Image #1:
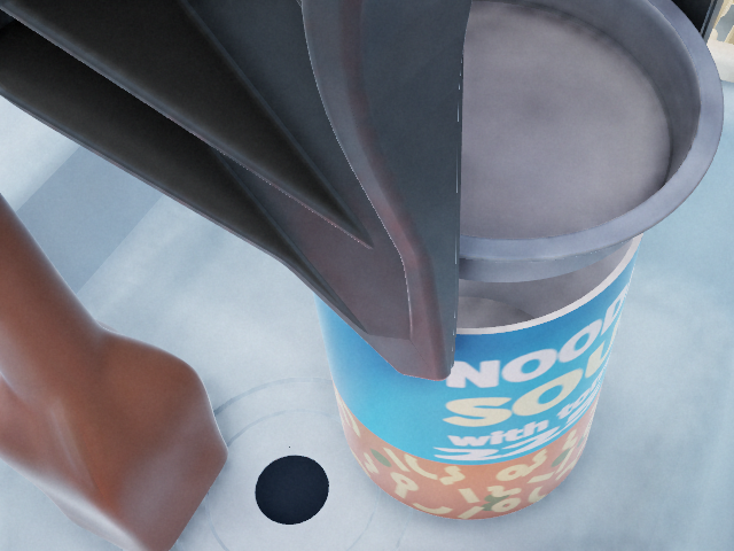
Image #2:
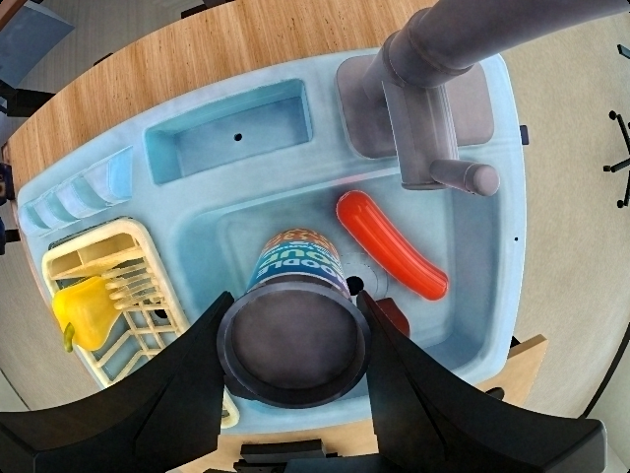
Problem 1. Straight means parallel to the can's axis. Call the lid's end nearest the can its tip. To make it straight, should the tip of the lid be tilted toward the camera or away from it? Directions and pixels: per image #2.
The tip should be tilted 6° toward the camera.
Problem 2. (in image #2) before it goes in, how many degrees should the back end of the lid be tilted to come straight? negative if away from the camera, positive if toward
-6°
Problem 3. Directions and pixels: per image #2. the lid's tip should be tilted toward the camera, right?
yes
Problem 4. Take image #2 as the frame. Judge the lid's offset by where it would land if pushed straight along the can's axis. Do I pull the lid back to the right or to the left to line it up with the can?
right
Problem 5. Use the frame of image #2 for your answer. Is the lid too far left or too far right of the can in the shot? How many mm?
Left, 0.7 mm
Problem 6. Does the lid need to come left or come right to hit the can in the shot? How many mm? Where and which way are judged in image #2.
Right, 0.7 mm
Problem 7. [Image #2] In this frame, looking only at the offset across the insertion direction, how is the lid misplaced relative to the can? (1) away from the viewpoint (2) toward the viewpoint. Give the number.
2
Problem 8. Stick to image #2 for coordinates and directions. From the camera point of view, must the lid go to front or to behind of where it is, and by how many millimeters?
To behind, 3.3 mm
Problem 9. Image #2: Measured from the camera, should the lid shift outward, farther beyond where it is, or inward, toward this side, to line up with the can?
Outward
